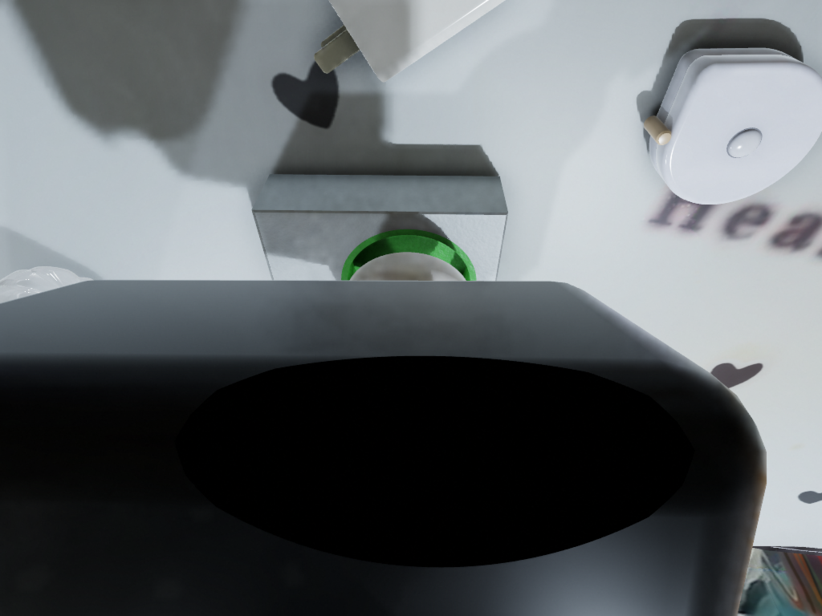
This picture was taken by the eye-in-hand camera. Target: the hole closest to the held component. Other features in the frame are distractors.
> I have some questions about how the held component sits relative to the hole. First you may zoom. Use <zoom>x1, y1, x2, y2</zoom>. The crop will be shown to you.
<zoom>220, 150, 480, 410</zoom>
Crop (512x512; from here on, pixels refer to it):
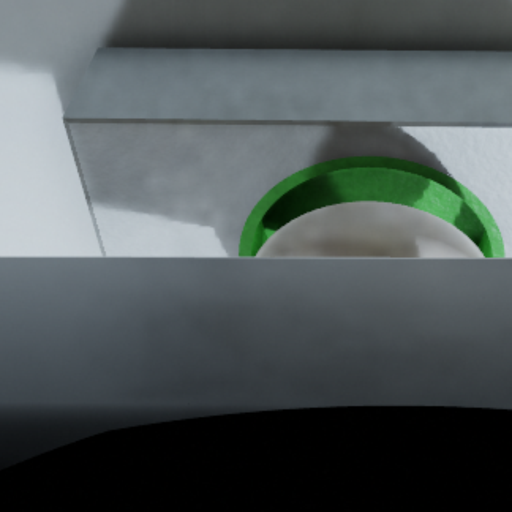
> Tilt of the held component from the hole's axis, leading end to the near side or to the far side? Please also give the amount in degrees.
1° to the far side
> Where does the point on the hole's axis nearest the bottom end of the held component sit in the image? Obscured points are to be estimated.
(369, 311)
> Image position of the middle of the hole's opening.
(371, 266)
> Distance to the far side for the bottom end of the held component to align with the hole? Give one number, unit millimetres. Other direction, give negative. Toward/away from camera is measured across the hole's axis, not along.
+3.2
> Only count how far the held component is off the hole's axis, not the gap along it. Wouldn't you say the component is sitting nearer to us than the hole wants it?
Yes
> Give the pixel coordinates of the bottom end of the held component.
(371, 300)
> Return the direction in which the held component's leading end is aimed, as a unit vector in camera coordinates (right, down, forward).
[0.03, -0.69, 0.72]
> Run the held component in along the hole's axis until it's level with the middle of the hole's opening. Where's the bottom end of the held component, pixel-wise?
(372, 255)
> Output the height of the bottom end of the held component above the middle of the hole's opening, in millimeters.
13.6
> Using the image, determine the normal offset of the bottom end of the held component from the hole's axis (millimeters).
3.2
